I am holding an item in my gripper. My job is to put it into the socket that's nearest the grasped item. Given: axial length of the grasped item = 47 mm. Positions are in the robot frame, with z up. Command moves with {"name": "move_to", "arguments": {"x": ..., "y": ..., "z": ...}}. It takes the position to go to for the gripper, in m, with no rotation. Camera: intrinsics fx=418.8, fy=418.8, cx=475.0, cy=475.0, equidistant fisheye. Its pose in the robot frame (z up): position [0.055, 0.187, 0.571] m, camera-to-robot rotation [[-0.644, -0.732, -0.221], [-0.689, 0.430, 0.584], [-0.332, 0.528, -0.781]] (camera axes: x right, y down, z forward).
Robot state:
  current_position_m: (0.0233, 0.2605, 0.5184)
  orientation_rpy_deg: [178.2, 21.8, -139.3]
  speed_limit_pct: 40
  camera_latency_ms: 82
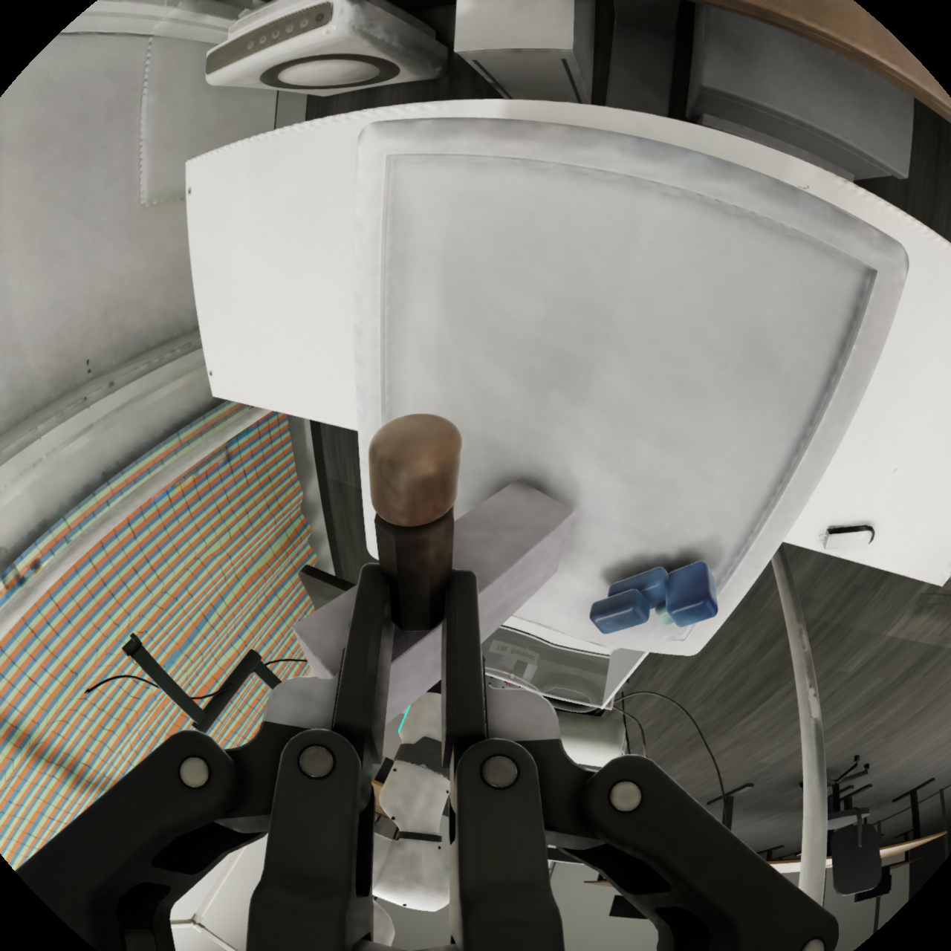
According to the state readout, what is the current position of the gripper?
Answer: (0.0233, 0.2605, 0.5184)

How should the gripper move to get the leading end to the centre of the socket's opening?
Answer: {"name": "move_to", "arguments": {"x": 0.0247, "y": 0.2759, "z": 0.5191}}
